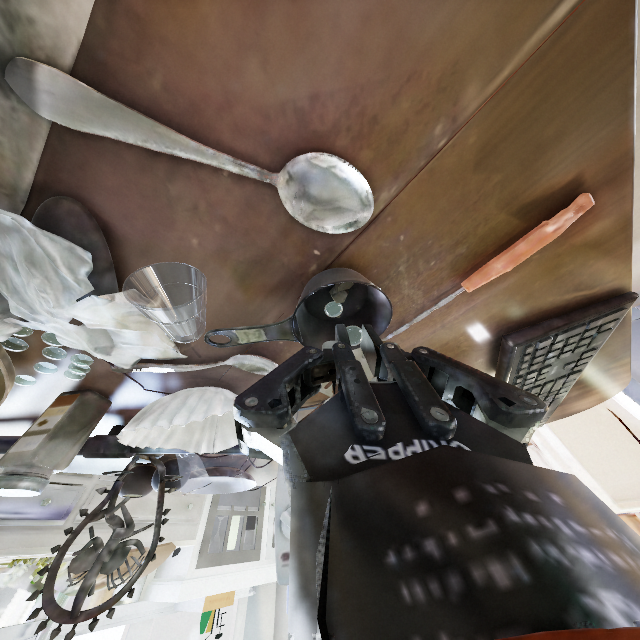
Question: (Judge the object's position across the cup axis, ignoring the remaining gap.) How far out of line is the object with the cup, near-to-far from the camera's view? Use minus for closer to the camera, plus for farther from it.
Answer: +5.0 mm
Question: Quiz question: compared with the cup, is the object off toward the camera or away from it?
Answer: Away from it
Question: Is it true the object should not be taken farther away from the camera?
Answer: Yes
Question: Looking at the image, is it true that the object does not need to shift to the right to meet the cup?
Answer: Yes
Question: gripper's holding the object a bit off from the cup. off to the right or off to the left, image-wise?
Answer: to the right
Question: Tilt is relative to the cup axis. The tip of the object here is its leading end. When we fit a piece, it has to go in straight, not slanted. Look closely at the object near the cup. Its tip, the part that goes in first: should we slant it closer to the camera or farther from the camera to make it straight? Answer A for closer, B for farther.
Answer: A
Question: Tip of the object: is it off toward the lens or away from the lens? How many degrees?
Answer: Away from the lens, 14°
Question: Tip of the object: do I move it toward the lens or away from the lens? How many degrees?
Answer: Toward the lens, 14°
